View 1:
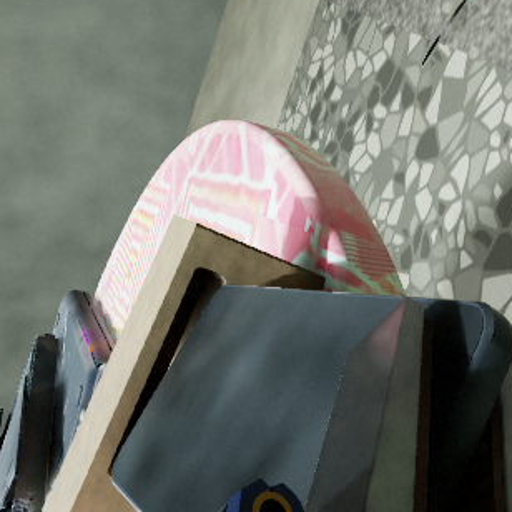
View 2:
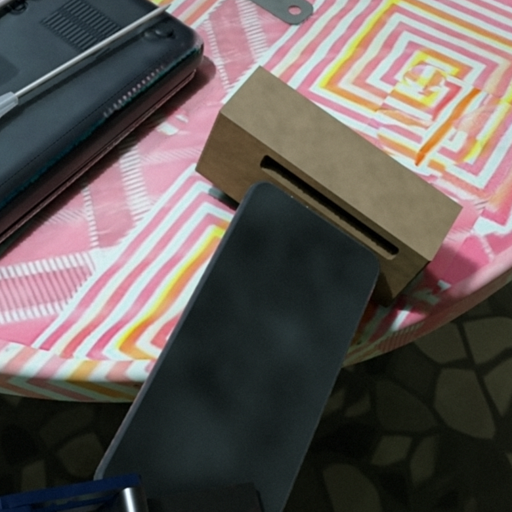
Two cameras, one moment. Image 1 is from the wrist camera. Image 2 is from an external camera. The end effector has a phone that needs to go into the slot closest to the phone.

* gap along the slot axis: 8.3 mm

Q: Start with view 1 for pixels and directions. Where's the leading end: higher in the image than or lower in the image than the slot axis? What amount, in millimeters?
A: 0.0 mm
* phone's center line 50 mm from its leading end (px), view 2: [279, 303]
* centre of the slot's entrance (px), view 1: [168, 373]
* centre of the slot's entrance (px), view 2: [328, 207]
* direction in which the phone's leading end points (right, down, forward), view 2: [0.40, -0.68, 0.61]
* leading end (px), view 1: [173, 379]
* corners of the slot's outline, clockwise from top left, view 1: [197, 264], [228, 277], [139, 485], [104, 475]
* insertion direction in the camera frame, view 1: [-0.41, -0.01, 0.91]
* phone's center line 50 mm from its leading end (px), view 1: [221, 401]
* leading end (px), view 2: [319, 219]
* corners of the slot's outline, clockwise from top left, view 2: [265, 153], [401, 250], [391, 261], [258, 166]

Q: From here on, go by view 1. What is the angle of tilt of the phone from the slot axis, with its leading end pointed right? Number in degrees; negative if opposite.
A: -4

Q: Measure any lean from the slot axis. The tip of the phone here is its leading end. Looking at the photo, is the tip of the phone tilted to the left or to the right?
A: To the left.
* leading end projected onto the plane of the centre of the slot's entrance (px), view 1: [168, 373]

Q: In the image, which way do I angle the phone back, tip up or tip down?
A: Tip up
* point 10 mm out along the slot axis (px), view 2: [318, 221]

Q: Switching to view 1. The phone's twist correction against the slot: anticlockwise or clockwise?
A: The twist correction is anticlockwise.

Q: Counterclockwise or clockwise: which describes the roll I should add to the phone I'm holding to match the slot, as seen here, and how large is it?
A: Counterclockwise, 11°.
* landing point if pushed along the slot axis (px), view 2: [328, 207]
